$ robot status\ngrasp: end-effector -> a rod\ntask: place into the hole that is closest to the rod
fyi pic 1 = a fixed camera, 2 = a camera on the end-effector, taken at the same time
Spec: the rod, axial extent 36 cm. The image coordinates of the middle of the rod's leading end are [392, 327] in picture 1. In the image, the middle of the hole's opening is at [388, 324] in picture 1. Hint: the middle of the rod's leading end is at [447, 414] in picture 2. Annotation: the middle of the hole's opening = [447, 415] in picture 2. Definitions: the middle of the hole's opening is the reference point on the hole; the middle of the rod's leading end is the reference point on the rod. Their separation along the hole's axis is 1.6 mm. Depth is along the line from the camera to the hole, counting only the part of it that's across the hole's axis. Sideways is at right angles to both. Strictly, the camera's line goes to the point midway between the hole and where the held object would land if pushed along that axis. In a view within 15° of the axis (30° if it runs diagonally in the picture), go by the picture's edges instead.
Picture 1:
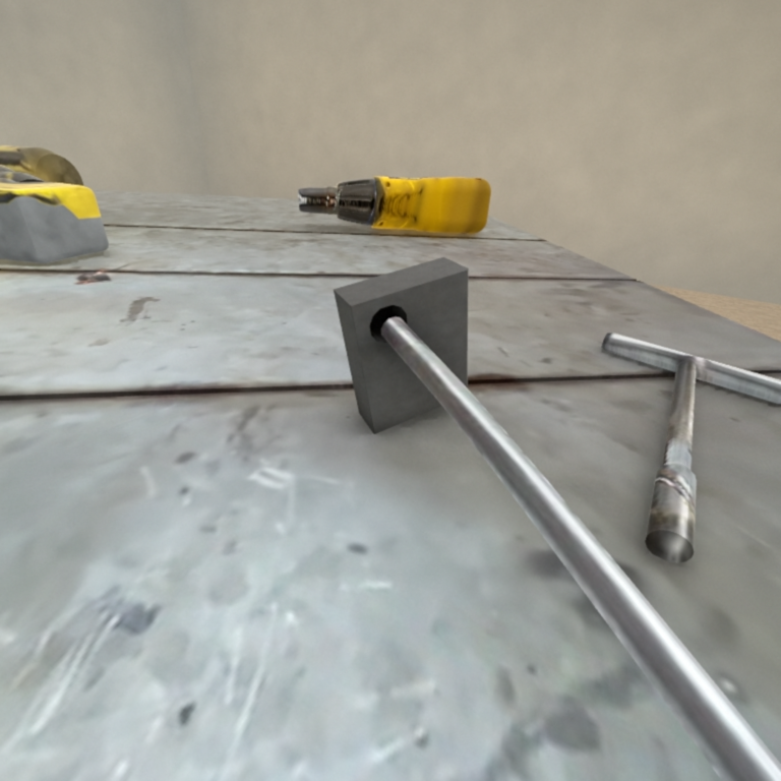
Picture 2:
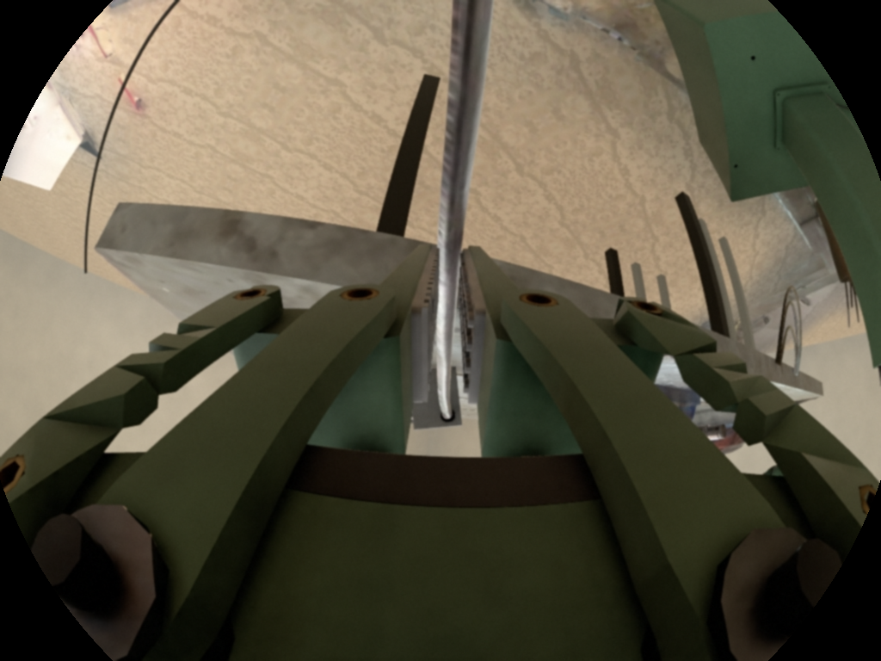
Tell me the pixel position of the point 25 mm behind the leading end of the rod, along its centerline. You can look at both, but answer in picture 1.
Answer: [424, 370]
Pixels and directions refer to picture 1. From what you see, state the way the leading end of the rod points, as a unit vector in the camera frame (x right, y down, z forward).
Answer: [-0.42, -0.66, 0.63]
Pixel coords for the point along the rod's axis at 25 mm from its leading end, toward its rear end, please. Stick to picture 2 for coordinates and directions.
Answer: [447, 407]
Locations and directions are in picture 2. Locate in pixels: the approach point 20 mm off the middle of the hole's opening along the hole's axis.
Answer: [447, 413]
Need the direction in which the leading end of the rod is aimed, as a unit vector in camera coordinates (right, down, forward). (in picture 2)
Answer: [0.01, 0.50, 0.86]
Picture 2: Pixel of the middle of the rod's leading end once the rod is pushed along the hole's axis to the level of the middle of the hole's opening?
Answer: [447, 414]
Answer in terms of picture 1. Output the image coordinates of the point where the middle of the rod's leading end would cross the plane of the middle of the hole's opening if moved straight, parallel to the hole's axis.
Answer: [390, 326]
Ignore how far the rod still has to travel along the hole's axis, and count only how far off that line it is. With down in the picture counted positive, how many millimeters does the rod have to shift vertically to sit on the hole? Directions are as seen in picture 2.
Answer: 0.8 mm
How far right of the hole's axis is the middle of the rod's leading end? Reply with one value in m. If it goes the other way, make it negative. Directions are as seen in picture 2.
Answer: -0.0006
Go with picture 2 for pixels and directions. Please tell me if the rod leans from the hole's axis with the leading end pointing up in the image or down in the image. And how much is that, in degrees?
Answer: 11° down
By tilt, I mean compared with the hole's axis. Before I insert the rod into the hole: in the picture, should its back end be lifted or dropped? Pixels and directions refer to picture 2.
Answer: Dropped
